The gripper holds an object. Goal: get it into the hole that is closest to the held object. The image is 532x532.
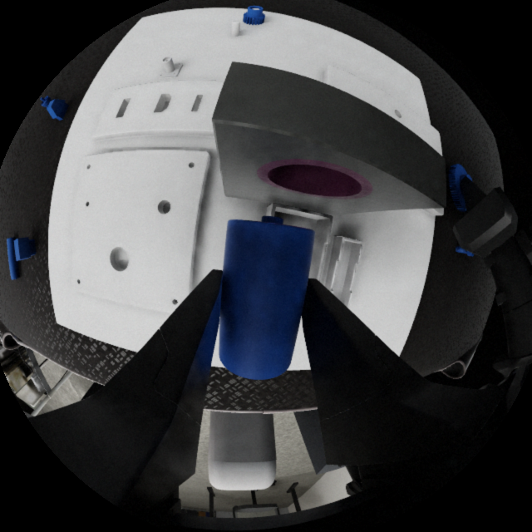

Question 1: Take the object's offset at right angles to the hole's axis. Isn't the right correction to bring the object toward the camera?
Yes

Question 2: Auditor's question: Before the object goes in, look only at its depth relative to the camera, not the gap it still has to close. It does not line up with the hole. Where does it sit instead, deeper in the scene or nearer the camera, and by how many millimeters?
Deeper in the scene, 4.1 mm

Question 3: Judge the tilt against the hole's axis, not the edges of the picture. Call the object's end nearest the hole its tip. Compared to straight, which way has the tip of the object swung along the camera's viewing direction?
Toward the camera

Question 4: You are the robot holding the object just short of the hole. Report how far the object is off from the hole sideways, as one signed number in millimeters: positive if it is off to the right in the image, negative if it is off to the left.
-13.2 mm
